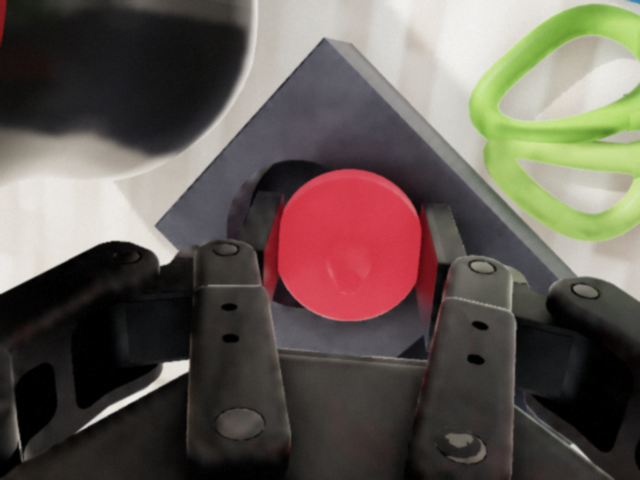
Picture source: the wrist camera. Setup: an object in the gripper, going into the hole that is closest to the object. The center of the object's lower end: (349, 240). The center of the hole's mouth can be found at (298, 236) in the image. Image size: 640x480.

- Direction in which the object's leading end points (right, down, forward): [0.05, -0.28, 0.96]
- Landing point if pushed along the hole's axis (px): (351, 236)
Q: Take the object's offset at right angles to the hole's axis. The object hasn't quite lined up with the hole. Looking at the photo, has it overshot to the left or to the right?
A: It has overshot to the right.
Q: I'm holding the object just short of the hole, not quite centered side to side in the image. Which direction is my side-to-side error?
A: Rightward.
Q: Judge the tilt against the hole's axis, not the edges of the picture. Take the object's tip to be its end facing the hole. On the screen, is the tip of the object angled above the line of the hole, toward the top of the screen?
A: Yes
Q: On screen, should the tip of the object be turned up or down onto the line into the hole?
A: down
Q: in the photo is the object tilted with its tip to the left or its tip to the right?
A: left
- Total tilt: 10.2°
